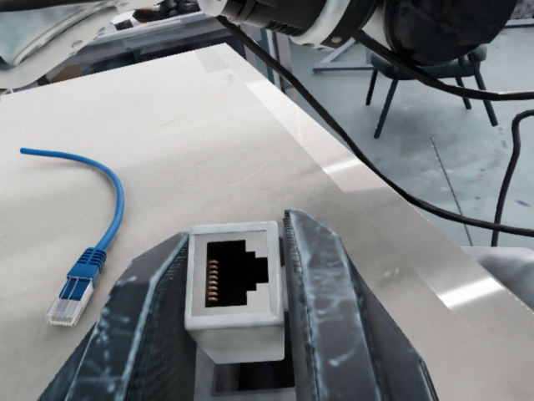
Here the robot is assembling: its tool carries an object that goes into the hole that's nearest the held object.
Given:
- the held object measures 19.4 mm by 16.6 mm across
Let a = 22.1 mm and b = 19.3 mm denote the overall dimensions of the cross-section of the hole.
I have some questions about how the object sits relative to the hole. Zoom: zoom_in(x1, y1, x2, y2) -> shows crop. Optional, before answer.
zoom_in(80, 101, 380, 401)
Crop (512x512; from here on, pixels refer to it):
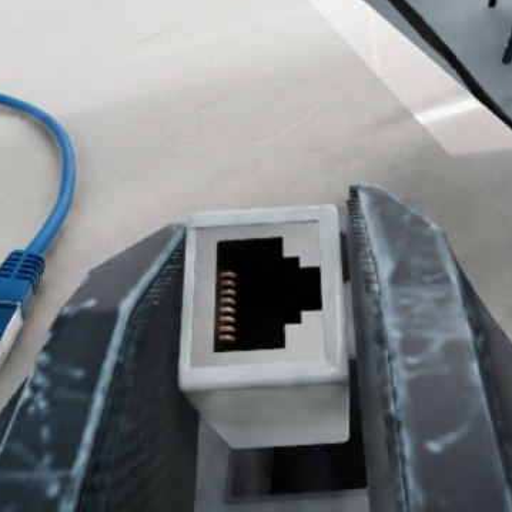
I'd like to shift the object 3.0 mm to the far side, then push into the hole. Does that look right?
Not yet. That move goes the wrong way. Swing the object's back end 27 degrees to the far side, pivoting on its lower end. Shift the object 3.0 mm to the near side. Then guide it straight in.
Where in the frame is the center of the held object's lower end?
x=288, y=375
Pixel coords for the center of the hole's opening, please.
x=302, y=422
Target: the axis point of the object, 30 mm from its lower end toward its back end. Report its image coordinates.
x=267, y=305
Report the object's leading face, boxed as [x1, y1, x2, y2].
[230, 308, 349, 450]
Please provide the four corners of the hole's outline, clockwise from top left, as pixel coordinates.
x=248, y=368, x=365, y=357, x=369, y=488, x=229, y=497
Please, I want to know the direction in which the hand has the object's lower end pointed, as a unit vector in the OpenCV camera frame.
[0.04, 0.52, 0.86]
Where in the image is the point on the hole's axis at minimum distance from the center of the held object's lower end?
x=293, y=390
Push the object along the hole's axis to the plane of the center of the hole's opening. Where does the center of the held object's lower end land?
x=297, y=406
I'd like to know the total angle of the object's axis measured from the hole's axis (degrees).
27 degrees
